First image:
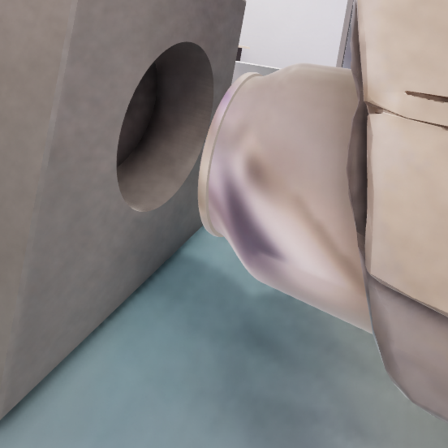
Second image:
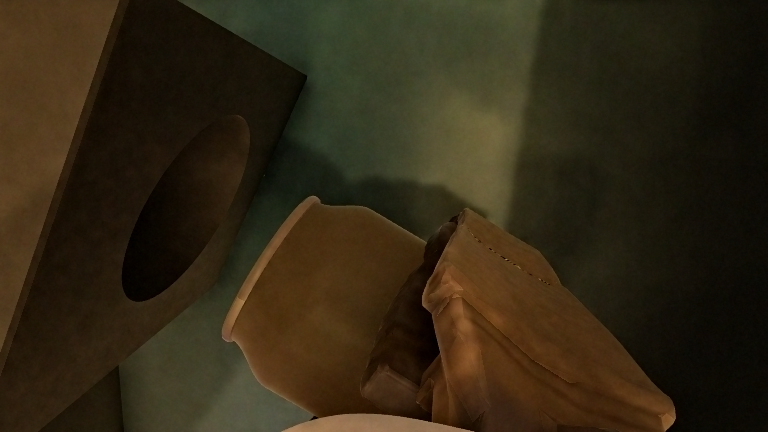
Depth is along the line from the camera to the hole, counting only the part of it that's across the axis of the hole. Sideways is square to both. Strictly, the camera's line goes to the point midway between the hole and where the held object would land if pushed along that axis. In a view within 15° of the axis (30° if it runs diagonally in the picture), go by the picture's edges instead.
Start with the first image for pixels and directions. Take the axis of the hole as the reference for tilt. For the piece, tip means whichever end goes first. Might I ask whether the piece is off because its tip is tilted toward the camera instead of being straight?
No
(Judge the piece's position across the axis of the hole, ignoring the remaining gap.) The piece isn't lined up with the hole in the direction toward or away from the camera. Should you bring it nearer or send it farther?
Farther
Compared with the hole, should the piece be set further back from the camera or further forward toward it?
Further back
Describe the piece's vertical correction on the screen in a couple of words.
Move it up
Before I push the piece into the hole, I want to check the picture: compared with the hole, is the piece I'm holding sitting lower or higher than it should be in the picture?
lower
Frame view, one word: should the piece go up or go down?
up
